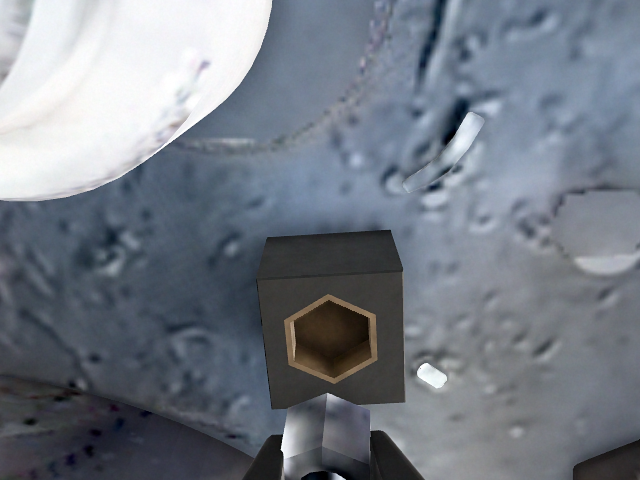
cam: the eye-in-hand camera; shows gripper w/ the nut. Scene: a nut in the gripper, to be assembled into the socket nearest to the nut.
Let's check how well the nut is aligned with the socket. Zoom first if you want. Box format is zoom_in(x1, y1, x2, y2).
zoom_in(160, 180, 460, 480)
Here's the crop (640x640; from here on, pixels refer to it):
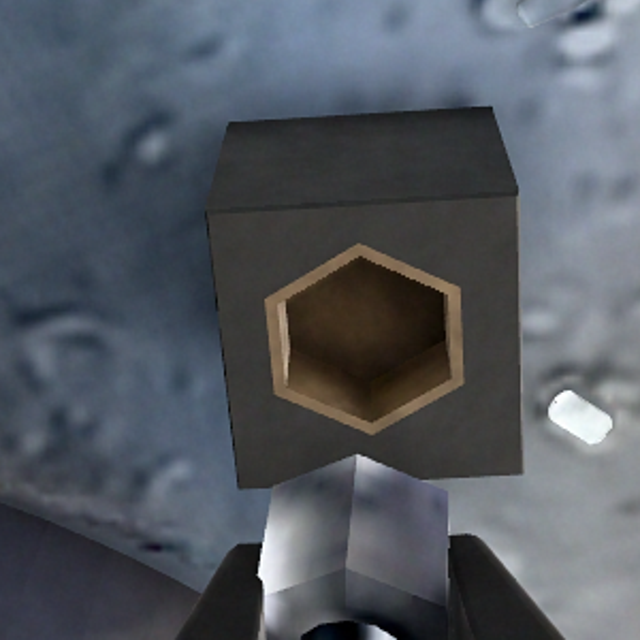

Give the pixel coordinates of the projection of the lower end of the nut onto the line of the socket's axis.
[368, 443]

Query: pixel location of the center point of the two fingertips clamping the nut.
[357, 595]

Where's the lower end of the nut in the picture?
[362, 522]

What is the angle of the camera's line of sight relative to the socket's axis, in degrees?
31

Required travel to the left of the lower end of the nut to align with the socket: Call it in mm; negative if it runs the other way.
-0.6

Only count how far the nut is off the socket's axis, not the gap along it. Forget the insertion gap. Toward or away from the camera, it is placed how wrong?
Too far away from the camera

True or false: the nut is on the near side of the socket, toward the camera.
False

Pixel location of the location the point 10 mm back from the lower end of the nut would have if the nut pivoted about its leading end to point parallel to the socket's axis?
[363, 606]

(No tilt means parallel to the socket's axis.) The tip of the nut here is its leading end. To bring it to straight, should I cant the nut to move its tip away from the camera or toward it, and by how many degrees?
Tip away from the camera, 13°

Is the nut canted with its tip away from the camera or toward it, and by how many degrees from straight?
Tip toward the camera, 13°

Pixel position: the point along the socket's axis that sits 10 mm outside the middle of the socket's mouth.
[367, 401]

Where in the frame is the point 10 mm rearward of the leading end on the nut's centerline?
[353, 626]

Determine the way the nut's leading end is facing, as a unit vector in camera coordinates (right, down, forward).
[0.09, -0.55, 0.83]

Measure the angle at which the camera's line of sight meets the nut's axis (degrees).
52

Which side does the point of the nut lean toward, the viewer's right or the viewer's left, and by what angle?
The viewer's right, 5°

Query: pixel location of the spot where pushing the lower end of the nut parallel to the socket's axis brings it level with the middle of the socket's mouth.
[360, 413]

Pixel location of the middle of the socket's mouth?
[365, 342]

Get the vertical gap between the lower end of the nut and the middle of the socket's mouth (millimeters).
16.3

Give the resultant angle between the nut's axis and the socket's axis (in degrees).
14
